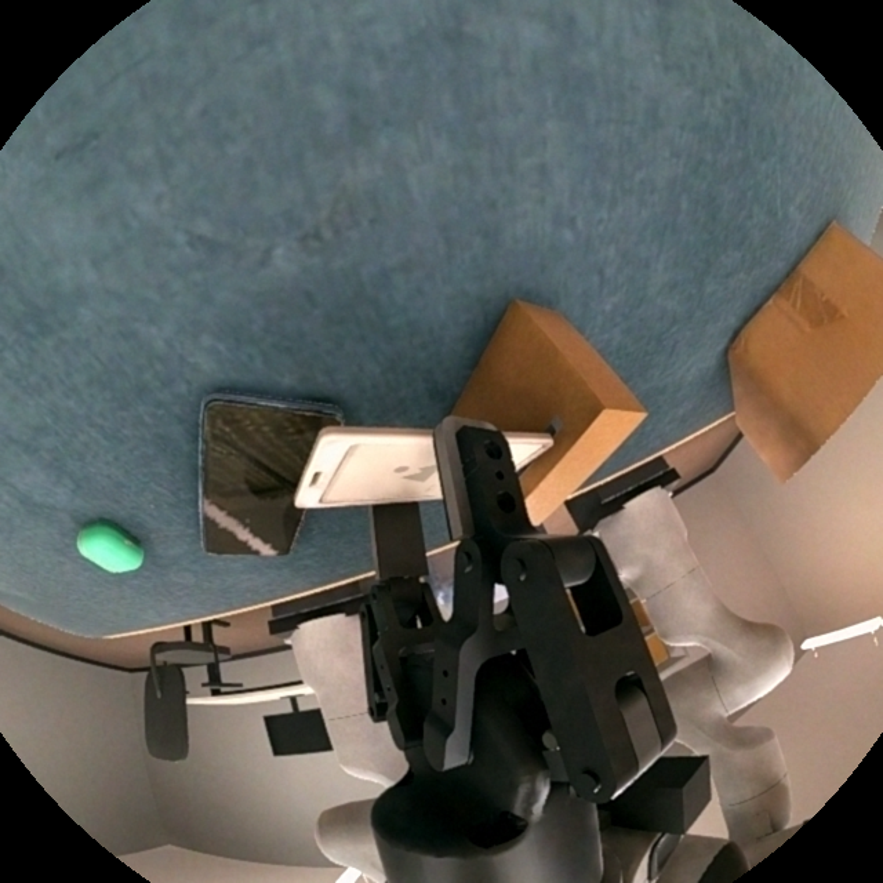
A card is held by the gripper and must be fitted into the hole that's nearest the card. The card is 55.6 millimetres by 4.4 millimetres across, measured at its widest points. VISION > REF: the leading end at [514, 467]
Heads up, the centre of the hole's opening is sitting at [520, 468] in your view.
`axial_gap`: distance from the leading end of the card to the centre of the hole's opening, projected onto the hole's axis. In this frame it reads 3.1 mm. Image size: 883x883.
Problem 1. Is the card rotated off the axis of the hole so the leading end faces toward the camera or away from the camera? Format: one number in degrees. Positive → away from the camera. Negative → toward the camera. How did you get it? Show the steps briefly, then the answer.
If it were straight, the card would be seen about 50° from end-on
It's seen about 46° from end-on
Its rear end leans 50 - 46 = 4° toward the camera, so its leading end points away from the camera
=> 4
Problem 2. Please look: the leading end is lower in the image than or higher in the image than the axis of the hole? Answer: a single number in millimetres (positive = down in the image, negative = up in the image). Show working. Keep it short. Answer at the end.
Leading end at [514, 467], hole at [520, 468]
Gap along the axis ≈ 3.1 mm
Pushed straight in, it lands at [519, 467]
Its miss has a component of 1.4 px up in the image
Scale that way ≈ 2.15 px/mm
Offset = 1.4 / 2.15 = 0.7 mm
=> -0.7
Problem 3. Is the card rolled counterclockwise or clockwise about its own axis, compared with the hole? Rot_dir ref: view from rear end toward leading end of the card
Clockwise
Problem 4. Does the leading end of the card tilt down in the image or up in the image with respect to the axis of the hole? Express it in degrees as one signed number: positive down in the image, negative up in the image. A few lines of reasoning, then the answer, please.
Leading end at [514, 467]
50 mm back along its center line: [419, 471]
If it were straight, that would be at [415, 472]
The difference has a component of 1.1 px up in the image
At about 2.6 px/mm, that's 1.1 / 2.6 = 0.4 mm
Its rear end leans asin(0.4 / 50) = 0° that way
=> 0
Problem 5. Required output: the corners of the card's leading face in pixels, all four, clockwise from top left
[480, 486], [551, 434], [555, 443], [483, 494]
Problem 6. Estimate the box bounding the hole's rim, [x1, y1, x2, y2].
[491, 422, 557, 505]
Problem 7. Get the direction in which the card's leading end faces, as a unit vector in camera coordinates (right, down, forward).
[0.84, 0.01, 0.54]
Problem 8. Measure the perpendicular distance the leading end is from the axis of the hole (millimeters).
1.1
